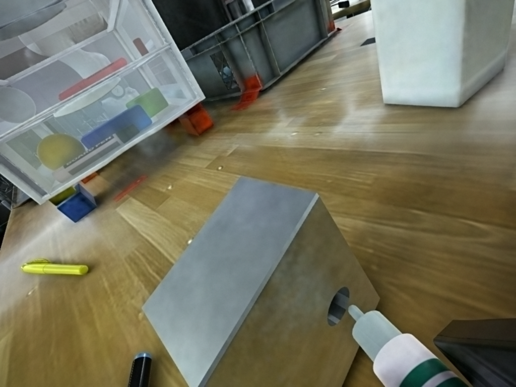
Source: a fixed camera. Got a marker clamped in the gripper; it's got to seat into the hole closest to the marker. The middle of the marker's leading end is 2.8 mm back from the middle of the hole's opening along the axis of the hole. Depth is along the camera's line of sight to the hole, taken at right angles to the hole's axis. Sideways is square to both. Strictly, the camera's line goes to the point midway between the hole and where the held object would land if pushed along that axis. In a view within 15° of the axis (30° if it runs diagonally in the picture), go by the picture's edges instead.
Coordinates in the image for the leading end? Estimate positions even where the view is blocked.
(350, 306)
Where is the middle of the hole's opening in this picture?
(338, 306)
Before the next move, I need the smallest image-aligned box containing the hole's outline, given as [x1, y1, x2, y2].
[327, 286, 349, 326]
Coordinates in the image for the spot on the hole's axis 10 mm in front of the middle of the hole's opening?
(368, 323)
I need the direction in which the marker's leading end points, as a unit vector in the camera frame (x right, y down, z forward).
[-0.33, -0.30, 0.90]
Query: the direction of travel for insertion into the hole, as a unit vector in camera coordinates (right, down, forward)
[-0.66, -0.18, 0.73]
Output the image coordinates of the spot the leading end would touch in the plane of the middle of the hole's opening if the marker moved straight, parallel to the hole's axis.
(342, 302)
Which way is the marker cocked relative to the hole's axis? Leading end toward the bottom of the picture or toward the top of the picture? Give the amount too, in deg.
17 deg up
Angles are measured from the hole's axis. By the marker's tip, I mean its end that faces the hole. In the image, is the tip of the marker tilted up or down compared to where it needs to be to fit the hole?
up
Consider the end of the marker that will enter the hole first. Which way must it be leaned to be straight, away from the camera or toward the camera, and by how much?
Toward the camera, 15°
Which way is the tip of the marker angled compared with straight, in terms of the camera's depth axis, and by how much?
Away from the camera, 15°
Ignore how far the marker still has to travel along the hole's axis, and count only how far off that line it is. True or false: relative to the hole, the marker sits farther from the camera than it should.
True
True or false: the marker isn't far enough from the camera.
False
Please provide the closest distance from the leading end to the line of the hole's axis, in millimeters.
2.0
